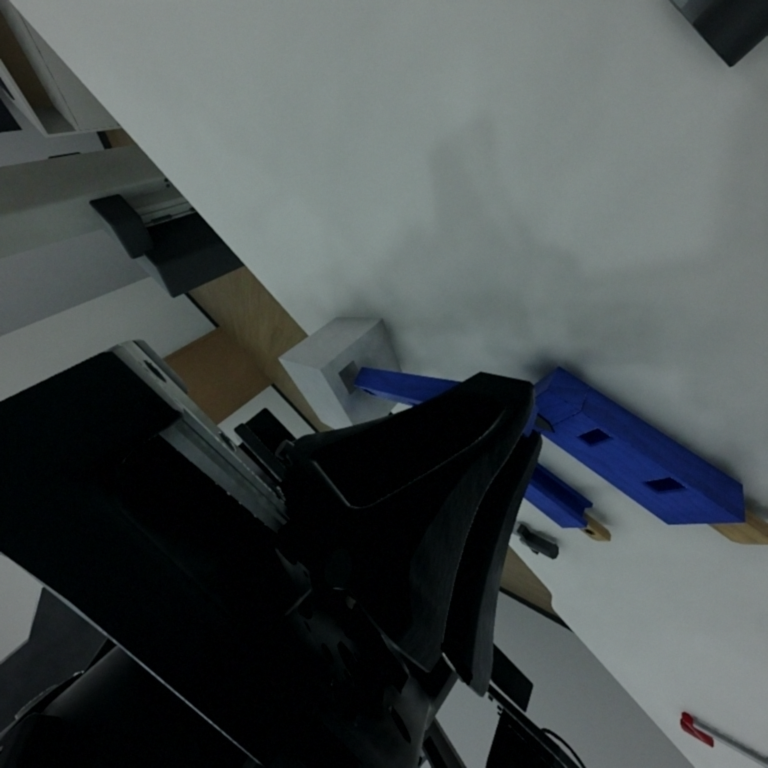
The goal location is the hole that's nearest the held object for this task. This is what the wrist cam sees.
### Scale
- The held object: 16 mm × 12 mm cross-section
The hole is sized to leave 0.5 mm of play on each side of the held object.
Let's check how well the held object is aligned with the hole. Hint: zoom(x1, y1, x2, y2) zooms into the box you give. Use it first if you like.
zoom(310, 290, 450, 430)
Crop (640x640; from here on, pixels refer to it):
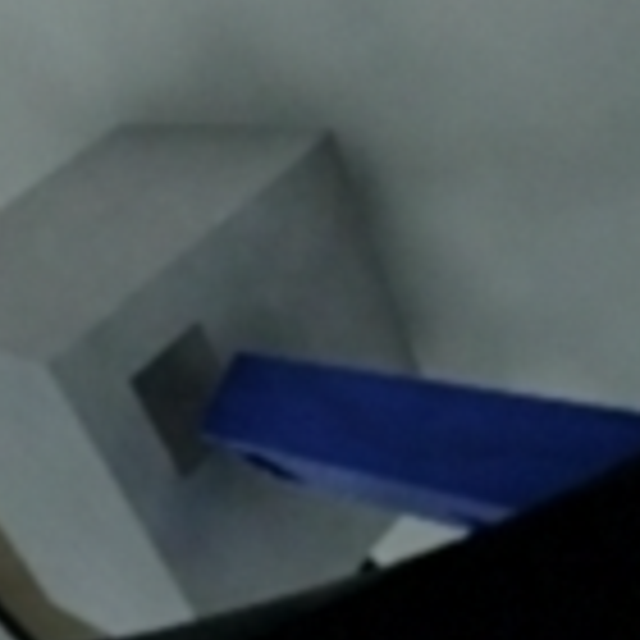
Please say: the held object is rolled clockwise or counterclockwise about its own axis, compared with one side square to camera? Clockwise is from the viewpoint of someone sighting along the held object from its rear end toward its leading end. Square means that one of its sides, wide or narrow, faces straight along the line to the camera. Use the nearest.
clockwise
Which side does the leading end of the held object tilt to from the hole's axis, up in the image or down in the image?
down
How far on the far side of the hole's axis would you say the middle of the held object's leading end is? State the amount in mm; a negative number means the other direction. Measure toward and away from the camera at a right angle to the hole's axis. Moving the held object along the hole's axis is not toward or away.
+8.7
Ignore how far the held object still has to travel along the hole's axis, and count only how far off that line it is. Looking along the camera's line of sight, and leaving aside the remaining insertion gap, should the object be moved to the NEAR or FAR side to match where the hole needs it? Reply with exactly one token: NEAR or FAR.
NEAR
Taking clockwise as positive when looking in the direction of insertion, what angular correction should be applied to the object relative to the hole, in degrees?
26°
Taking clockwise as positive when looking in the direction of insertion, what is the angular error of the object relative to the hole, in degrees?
-26°
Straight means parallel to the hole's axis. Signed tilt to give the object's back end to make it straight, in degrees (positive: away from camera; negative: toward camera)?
+6°
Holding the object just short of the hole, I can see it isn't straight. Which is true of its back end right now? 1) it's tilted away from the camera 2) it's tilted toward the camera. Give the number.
2
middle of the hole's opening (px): (190, 401)
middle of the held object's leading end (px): (257, 417)
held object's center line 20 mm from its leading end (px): (357, 438)
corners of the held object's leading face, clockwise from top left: (234, 349), (315, 403), (279, 481), (195, 432)
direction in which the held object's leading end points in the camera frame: [-0.65, -0.14, 0.75]
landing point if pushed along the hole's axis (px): (238, 412)
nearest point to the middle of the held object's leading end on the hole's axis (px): (209, 406)
